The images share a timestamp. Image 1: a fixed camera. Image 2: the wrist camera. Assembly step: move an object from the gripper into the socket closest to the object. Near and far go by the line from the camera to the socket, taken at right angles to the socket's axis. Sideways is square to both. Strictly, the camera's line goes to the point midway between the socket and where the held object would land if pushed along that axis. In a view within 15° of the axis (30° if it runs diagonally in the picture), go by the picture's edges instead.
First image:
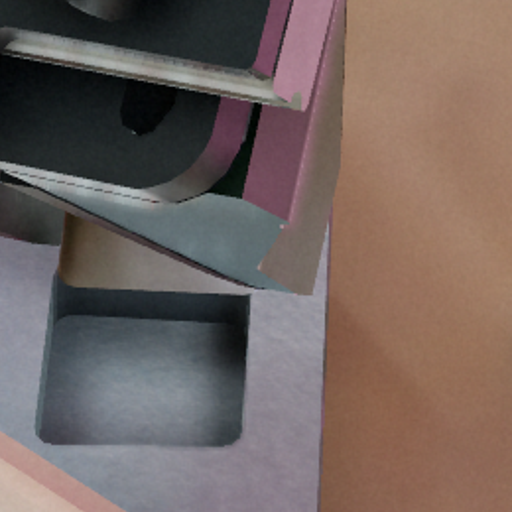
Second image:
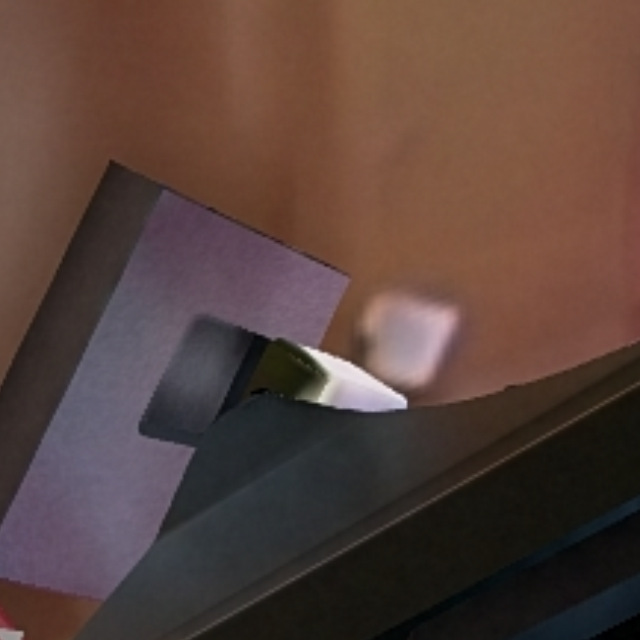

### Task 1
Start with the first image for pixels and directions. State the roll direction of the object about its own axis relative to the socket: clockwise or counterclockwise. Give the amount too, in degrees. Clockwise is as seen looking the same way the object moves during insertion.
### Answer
0°
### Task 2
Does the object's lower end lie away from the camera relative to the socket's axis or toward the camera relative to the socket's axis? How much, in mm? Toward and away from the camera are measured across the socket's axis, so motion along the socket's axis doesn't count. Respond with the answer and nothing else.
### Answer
3.6 mm away
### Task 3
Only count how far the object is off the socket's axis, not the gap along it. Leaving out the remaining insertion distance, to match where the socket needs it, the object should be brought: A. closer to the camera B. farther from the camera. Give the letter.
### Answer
A
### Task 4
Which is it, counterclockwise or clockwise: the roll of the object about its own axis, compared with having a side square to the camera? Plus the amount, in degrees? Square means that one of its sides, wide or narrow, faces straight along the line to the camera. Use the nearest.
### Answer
4° counterclockwise
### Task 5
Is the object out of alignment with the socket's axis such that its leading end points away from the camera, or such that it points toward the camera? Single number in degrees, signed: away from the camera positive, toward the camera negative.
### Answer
+1
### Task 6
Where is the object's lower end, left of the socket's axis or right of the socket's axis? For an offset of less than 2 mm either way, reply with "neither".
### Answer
neither
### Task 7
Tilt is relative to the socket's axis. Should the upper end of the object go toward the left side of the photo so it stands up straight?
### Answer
Yes
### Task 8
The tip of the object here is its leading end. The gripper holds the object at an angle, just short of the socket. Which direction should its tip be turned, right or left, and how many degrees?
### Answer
Right, 4 degrees
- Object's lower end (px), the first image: (167,202)
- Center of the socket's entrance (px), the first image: (144,355)
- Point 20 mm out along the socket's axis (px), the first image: (150,228)
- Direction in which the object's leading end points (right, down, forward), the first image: [-0.02, 0.63, 0.78]
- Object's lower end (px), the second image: (284,412)
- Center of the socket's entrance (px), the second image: (211,387)
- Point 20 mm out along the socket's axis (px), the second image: (269,431)
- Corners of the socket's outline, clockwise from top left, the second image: (194,307), (283,344), (226,462), (134,432)
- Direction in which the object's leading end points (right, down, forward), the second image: [-0.57, -0.27, 0.78]
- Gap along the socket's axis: 19.6 mm
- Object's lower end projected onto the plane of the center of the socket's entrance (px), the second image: (226,370)
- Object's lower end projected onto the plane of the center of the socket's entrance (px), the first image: (160,327)
